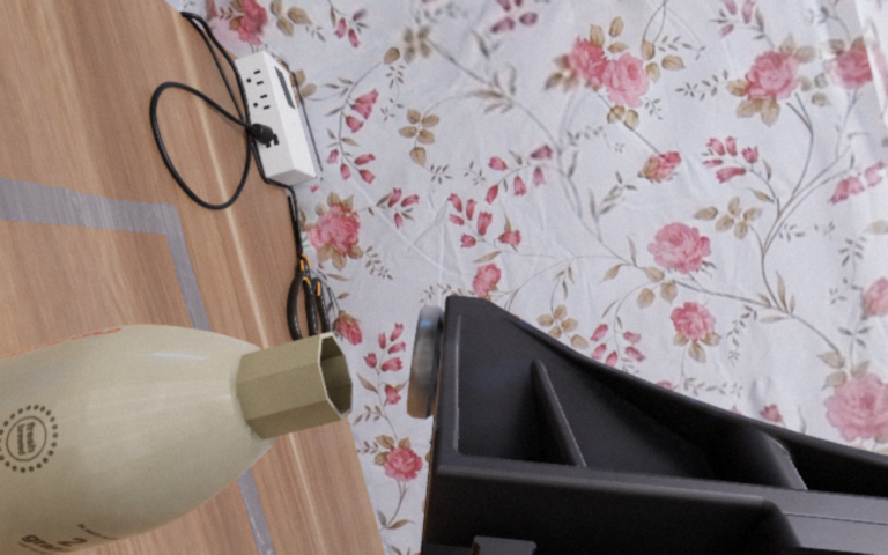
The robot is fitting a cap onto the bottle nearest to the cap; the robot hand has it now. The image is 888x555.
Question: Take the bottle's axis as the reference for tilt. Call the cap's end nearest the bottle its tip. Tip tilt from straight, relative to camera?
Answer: 8° toward the camera.
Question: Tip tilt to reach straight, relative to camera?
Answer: 8° away from the camera.
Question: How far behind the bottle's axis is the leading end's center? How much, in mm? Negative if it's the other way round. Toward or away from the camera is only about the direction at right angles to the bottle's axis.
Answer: -0.1
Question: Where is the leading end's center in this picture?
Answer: (414, 359)
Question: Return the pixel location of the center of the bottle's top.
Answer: (336, 374)
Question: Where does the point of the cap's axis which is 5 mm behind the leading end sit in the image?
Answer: (430, 362)
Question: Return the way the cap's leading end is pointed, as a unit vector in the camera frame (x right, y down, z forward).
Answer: [-0.99, -0.12, 0.02]
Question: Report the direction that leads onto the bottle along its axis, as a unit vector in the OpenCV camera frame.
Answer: [-0.96, 0.26, 0.10]
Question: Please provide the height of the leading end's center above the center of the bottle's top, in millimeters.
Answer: 24.4
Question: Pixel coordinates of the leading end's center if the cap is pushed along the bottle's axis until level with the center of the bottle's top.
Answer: (337, 379)
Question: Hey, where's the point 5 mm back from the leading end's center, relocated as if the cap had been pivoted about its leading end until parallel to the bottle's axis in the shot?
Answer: (430, 355)
